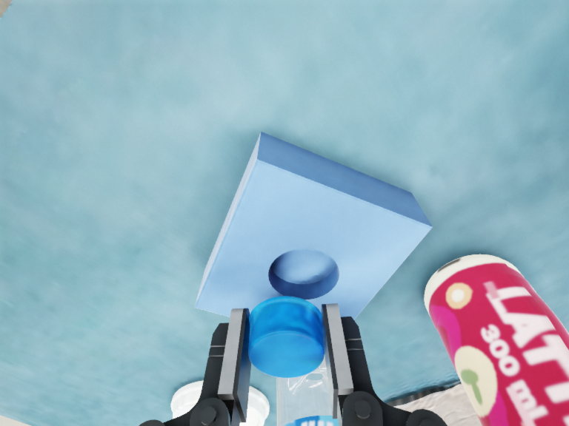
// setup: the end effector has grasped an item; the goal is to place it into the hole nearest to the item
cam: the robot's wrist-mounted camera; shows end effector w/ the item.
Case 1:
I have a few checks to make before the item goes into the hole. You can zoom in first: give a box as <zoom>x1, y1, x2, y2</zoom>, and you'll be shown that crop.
<zoom>180, 220, 380, 420</zoom>
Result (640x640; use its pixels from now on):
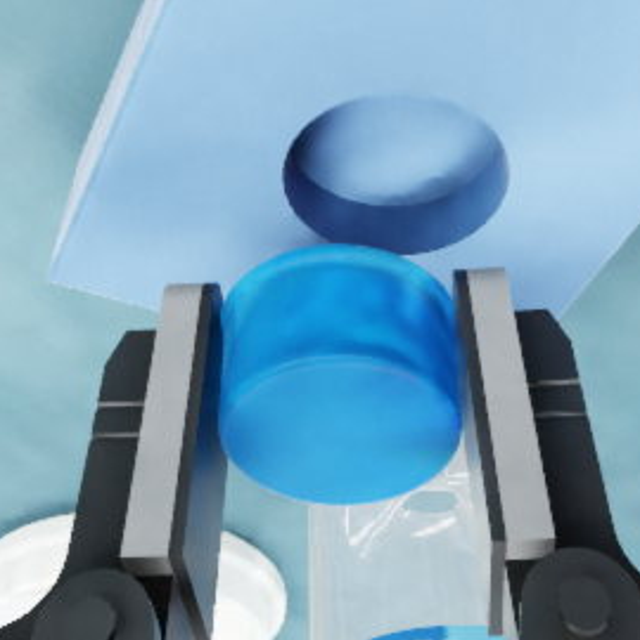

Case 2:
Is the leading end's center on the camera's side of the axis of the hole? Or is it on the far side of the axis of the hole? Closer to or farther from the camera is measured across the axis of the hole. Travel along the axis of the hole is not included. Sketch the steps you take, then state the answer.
Leading end at (338, 324), hole at (396, 179)
Gap along the axis ≈ 20.8 mm
Pushed straight in, it lands at (338, 211)
Its miss has a component of 30.7 px away from the camera
Scale that way ≈ 4.71 px/mm
Offset = 30.7 / 4.71 = 6.5 mm
=> far side

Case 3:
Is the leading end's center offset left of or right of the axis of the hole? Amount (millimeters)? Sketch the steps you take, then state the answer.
Leading end at (338, 324), hole at (396, 179)
Gap along the axis ≈ 20.8 mm
Pushed straight in, it lands at (338, 211)
Its miss has a component of 58.9 px left
Scale that way ≈ 6.62 px/mm
Offset = 58.9 / 6.62 = 8.9 mm
=> left, 8.9 mm

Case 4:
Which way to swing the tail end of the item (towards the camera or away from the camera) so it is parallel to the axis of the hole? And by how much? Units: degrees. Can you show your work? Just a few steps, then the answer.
Leading end at (338, 324)
10 mm back along its center line: (340, 386)
If it were straight, that would be at (339, 387)
The difference has a component of 1.0 px towards the camera
At about 4.74 px/mm, that's 1.0 / 4.74 = 0.2 mm
Its tail end leans asin(0.2 / 10) = 1° that way, so its leading end points away from the camera
=> away, 1°
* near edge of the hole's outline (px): (394, 91)
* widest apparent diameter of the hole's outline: 227 px
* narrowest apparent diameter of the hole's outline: 162 px
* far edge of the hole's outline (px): (397, 256)
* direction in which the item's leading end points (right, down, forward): [-0.01, -0.54, 0.84]
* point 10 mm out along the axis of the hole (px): (399, 229)
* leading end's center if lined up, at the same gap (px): (403, 290)
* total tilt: 1°
